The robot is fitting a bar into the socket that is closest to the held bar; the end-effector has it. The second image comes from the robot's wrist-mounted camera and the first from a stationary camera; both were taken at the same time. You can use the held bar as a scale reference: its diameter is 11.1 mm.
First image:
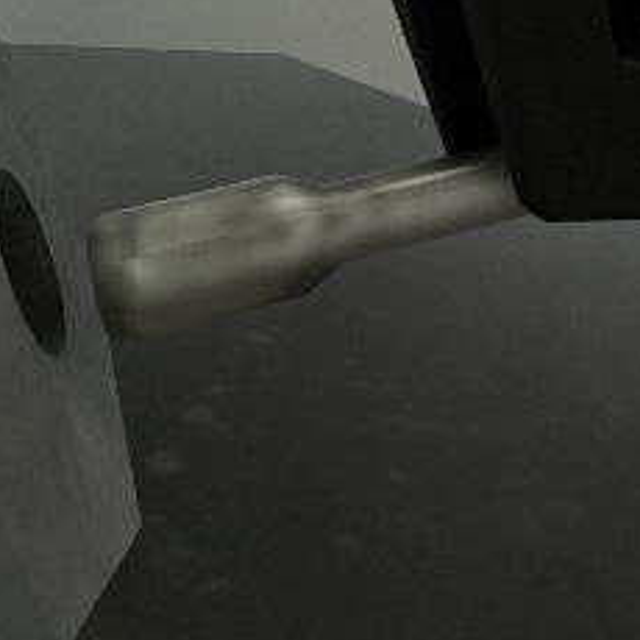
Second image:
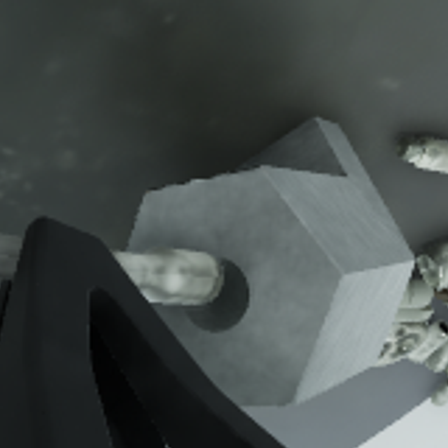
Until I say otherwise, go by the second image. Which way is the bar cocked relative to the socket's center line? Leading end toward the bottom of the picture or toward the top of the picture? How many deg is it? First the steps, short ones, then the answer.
Leading end at [204, 278]
50 mm back along its center line: [31, 260]
If it were straight, that would be at [44, 289]
The difference has a component of 29.3 px toward the top of the picture
At about 6.03 px/mm, that's 29.3 / 6.03 = 4.9 mm
Its back end leans asin(4.9 / 50) = 6° that way, so its leading end points toward the bottom of the picture
=> Down, 6°
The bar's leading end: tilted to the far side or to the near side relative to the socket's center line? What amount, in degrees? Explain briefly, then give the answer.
Leading end at [204, 278]
50 mm back along its center line: [31, 260]
If it were straight, that would be at [44, 289]
The difference has a component of 11.6 px to the far side
At about 4.54 px/mm, that's 11.6 / 4.54 = 2.6 mm
Its back end leans asin(2.6 / 50) = 3° that way, so its leading end points to the near side
=> Near side, 3°
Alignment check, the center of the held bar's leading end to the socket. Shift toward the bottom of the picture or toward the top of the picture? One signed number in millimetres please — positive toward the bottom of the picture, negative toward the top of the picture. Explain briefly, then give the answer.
Leading end at [204, 278], socket at [214, 294]
Gap along the axis ≈ 5.0 mm
Pushed straight in, it lands at [216, 277]
Its miss has a component of 16.8 px toward the top of the picture
Scale that way ≈ 4.48 px/mm
Offset = 16.8 / 4.48 = 3.8 mm
=> 3.8
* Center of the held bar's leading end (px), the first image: [97, 282]
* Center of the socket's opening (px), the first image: [31, 261]
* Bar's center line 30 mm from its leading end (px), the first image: [424, 201]
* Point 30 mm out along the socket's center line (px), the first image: [352, 150]
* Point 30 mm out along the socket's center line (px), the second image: [133, 304]
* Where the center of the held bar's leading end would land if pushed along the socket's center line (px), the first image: [39, 303]
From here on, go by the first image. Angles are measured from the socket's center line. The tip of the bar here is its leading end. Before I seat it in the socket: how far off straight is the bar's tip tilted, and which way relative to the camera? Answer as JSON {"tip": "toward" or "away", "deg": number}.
{"tip": "toward", "deg": 2}
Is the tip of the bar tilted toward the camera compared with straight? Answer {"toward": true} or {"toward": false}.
{"toward": true}
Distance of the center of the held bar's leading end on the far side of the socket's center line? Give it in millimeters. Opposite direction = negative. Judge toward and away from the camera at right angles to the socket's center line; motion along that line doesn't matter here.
-1.4
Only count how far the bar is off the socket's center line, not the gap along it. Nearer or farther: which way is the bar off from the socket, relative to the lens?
Nearer
